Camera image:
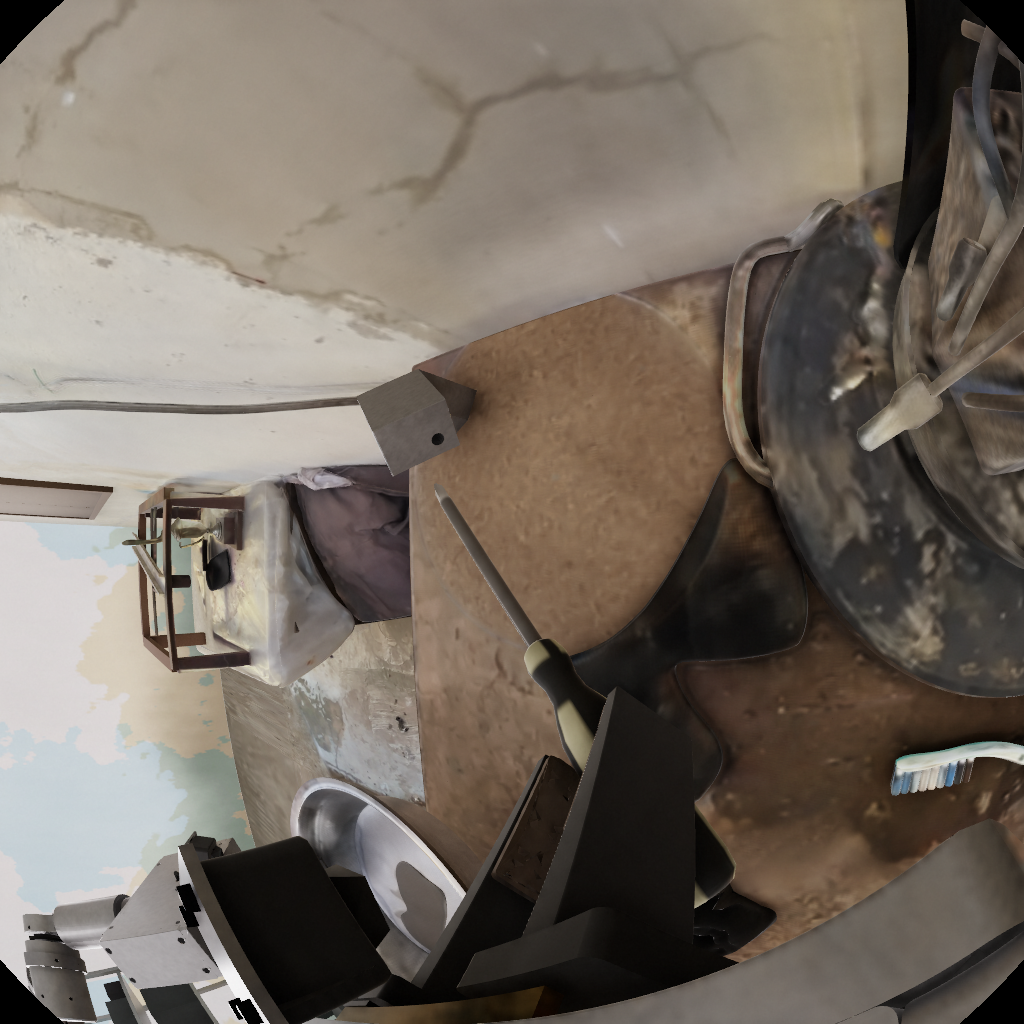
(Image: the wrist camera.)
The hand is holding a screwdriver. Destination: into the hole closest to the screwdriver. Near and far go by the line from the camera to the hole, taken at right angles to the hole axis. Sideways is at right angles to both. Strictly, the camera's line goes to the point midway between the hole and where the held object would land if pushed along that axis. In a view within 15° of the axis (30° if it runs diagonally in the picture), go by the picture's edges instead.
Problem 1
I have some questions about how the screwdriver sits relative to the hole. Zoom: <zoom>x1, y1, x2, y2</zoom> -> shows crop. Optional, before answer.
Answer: <zoom>350, 420, 470, 540</zoom>
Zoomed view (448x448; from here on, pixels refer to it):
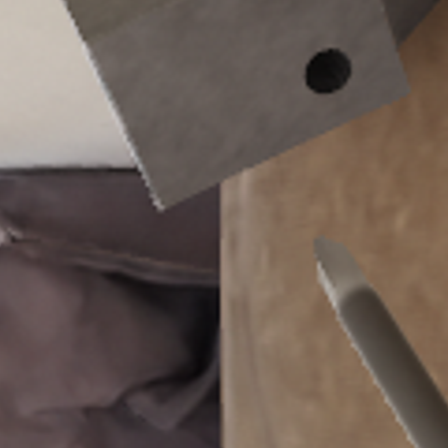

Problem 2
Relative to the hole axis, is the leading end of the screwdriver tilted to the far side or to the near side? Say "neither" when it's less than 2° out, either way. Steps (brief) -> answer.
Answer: Leading end at (318, 239)
30 mm back along its center line: (413, 396)
If it were straight, that would be at (409, 386)
The difference has a component of 10.8 px to the far side
At about 7.05 px/mm, that's 10.8 / 7.05 = 1.5 mm
Its tail end leans asin(1.5 / 30) = 3° that way, so its leading end points to the near side
Answer: near side

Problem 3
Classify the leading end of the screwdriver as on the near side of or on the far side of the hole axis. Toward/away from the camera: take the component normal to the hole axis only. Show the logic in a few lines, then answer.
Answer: Leading end at (318, 239), hole at (328, 71)
Gap along the axis ≈ 27.0 mm
Pushed straight in, it lands at (252, 133)
Its miss has a component of 8.8 px to the far side
Scale that way ≈ 6.49 px/mm
Offset = 8.8 / 6.49 = 1.4 mm
Answer: far side

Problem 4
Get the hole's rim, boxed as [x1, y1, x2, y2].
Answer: [304, 49, 351, 94]

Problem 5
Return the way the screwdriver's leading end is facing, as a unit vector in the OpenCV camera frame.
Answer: [-0.45, -0.59, 0.67]

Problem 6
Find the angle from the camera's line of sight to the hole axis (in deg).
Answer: 32
